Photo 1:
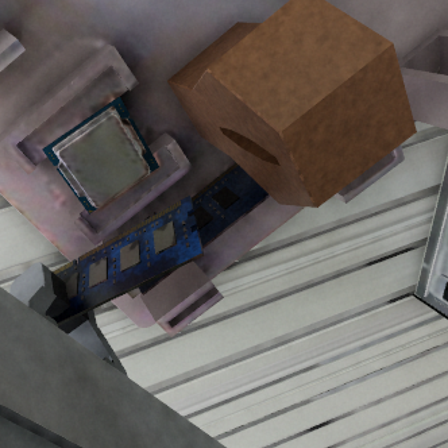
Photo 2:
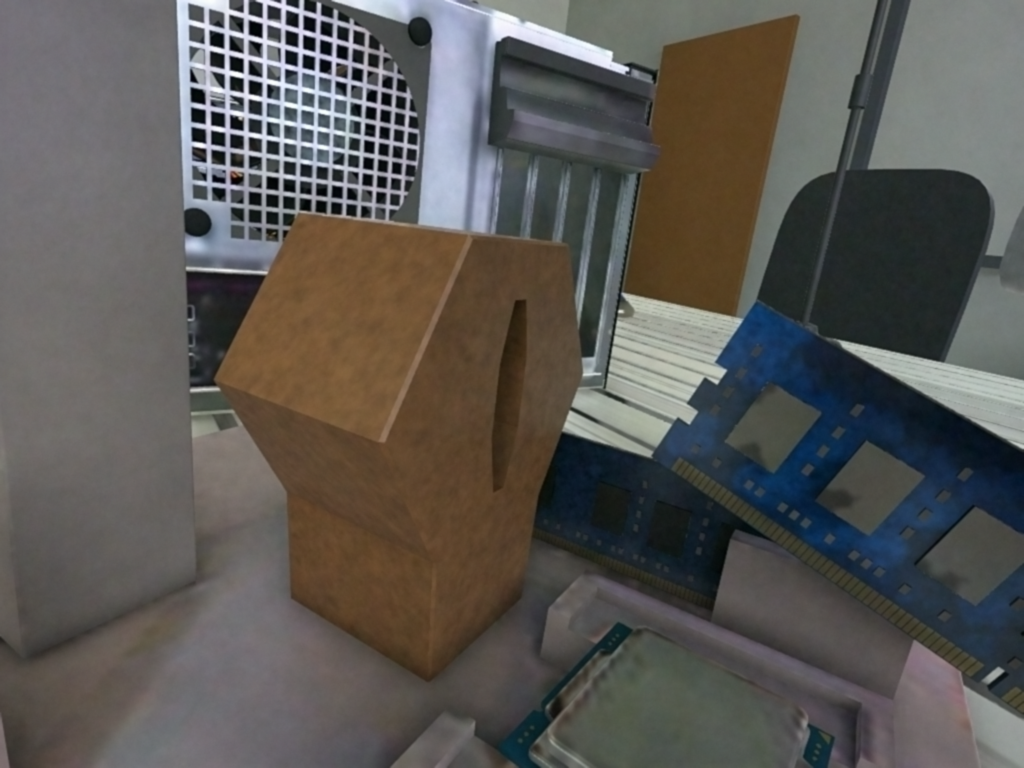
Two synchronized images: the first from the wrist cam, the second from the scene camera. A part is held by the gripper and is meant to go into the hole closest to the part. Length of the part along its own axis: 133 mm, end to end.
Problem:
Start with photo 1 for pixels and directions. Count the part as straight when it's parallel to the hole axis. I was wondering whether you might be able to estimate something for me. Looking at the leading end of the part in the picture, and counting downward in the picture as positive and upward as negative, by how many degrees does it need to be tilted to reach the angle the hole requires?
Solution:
-10°
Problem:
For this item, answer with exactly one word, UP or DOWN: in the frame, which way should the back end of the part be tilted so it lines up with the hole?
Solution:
DOWN
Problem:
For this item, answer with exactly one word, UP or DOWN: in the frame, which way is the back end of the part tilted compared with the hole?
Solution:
UP
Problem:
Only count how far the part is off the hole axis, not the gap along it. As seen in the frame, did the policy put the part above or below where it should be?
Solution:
Below
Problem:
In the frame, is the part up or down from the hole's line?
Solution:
It's down from the line in the frame.
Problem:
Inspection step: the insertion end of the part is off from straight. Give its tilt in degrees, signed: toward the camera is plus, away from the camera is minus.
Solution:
20°
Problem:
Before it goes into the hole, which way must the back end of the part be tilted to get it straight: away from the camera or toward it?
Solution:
The back end must be tilted 20° toward the camera.
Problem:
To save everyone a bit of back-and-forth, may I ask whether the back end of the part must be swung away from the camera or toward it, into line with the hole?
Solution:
Toward
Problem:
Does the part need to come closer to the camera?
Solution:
No.
